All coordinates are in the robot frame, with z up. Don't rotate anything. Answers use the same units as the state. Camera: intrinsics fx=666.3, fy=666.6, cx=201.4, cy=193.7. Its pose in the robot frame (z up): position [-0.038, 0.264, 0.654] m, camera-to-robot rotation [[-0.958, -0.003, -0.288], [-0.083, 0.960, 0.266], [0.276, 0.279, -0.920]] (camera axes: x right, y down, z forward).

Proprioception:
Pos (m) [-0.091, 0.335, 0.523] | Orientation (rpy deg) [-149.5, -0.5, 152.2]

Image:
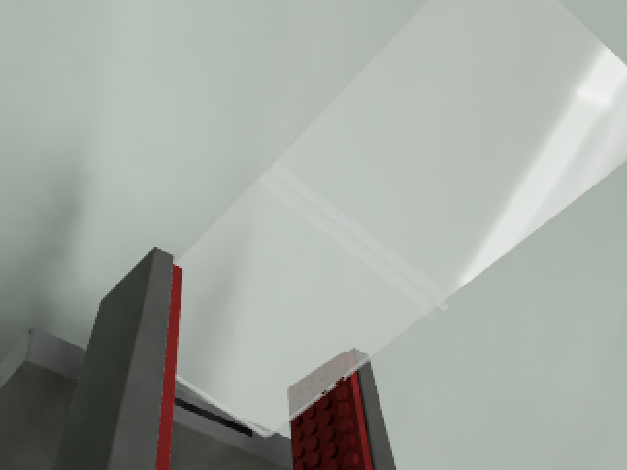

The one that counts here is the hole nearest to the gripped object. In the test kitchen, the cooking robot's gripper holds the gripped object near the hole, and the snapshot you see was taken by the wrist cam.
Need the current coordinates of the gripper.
[-0.091, 0.335, 0.523]

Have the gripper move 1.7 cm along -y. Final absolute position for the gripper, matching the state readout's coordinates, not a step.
[-0.091, 0.318, 0.523]

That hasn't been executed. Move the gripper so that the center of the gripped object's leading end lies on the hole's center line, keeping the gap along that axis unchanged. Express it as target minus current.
[-0.001, 0.000, -0.001]
